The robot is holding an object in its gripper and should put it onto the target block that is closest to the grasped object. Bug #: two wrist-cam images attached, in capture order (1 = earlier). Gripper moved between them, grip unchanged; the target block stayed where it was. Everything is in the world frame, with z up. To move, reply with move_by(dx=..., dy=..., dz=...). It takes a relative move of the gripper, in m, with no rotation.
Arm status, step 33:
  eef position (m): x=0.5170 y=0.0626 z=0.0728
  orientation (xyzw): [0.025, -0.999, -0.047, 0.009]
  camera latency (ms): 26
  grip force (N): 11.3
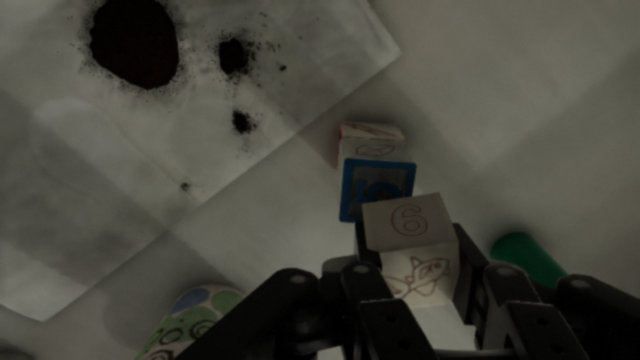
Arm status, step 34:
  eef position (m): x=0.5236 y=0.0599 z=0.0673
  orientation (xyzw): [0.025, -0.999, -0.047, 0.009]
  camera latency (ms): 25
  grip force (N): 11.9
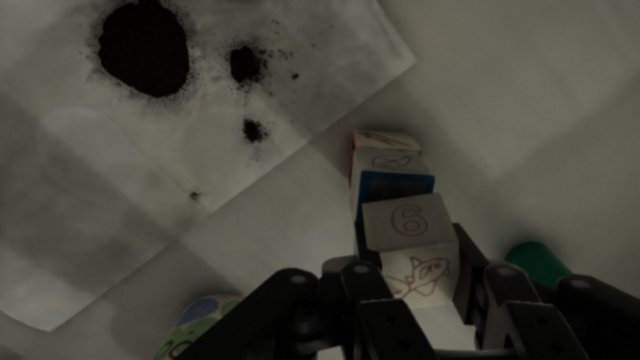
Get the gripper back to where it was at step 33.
move_by(dx=-0.0066, dy=0.0027, dz=0.0055)
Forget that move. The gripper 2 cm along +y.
move_by(dx=0.0000, dy=0.0200, dz=0.0000)
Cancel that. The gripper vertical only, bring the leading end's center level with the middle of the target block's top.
move_by(dx=0.0000, dy=0.0000, dz=-0.0039)
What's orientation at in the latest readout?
[0.025, -0.999, -0.047, 0.009]
